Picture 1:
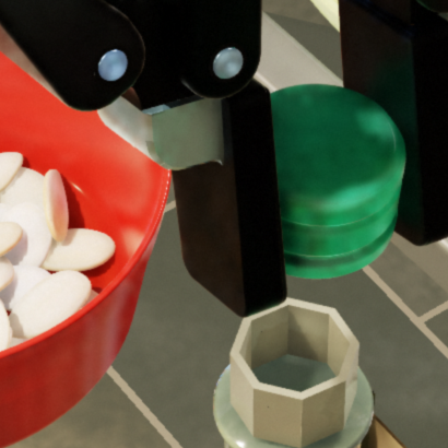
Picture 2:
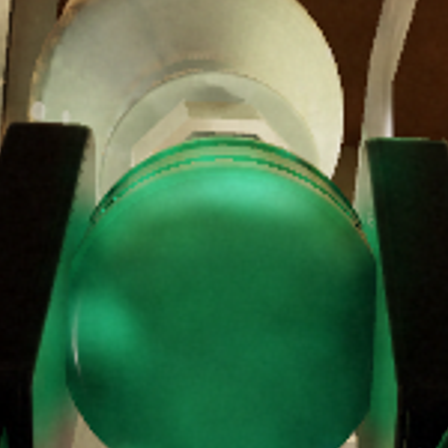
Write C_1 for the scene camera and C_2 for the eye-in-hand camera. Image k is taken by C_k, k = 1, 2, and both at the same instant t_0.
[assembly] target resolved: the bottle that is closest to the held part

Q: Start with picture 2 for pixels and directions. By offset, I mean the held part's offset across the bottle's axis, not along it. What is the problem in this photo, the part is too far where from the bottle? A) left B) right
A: A
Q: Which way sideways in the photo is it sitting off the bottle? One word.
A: left
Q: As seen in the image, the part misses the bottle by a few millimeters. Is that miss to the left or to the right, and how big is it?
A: To the left, 2.1 mm
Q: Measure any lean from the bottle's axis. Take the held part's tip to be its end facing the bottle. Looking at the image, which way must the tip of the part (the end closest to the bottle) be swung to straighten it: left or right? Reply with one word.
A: left
